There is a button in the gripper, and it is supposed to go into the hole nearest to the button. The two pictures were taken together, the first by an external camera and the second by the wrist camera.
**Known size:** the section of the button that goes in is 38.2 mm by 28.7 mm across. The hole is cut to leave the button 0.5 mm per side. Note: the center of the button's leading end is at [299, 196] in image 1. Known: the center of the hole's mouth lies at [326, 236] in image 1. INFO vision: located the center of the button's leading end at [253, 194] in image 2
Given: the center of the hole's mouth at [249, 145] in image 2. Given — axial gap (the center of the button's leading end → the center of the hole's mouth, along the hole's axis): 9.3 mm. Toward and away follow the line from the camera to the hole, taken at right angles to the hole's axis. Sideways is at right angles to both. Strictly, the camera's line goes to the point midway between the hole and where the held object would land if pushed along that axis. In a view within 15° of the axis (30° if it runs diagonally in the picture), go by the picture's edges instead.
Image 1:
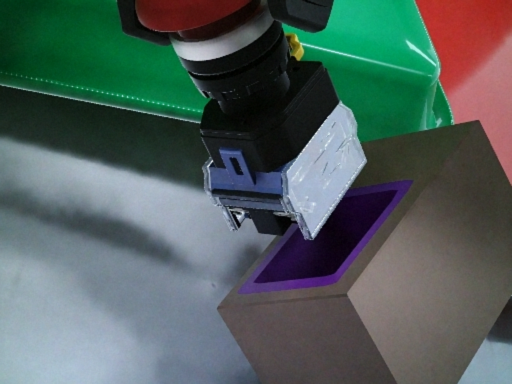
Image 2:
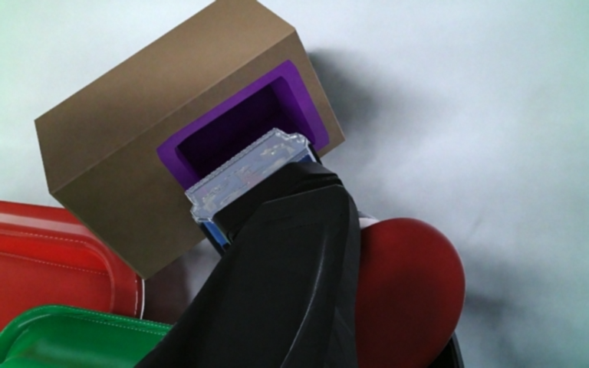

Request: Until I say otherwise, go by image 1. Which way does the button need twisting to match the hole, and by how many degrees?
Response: Counterclockwise, 2°

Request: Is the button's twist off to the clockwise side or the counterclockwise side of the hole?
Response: clockwise

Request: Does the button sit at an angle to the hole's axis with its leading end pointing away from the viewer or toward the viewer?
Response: Away

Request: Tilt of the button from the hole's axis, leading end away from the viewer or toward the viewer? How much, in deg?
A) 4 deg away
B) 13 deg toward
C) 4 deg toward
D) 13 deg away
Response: D

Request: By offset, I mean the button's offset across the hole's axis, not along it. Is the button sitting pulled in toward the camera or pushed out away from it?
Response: Pushed out away from the camera, 12 mm.

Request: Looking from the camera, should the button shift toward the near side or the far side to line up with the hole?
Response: Near side

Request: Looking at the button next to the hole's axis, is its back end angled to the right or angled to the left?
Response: Right

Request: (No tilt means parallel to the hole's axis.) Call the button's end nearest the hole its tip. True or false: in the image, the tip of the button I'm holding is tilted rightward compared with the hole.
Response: False

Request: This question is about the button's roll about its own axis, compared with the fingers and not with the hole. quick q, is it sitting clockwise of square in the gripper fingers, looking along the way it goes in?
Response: yes

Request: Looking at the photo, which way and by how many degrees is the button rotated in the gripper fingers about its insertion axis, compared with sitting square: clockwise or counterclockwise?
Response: clockwise, 7°
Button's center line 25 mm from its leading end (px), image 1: [268, 126]
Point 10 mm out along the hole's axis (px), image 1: [310, 206]
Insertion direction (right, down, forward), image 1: [0.47, 0.81, 0.35]
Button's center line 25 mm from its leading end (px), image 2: [287, 224]
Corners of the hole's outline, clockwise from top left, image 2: [170, 148], [282, 72], [318, 142], [219, 210]
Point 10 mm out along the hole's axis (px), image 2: [262, 161]
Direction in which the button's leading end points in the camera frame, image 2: [-0.43, -0.31, 0.85]
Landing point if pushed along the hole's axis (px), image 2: [242, 178]
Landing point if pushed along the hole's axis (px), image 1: [314, 223]

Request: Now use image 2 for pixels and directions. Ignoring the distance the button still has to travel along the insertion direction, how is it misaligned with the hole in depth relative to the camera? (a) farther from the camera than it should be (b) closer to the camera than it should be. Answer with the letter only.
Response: a

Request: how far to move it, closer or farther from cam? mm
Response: closer, 9 mm
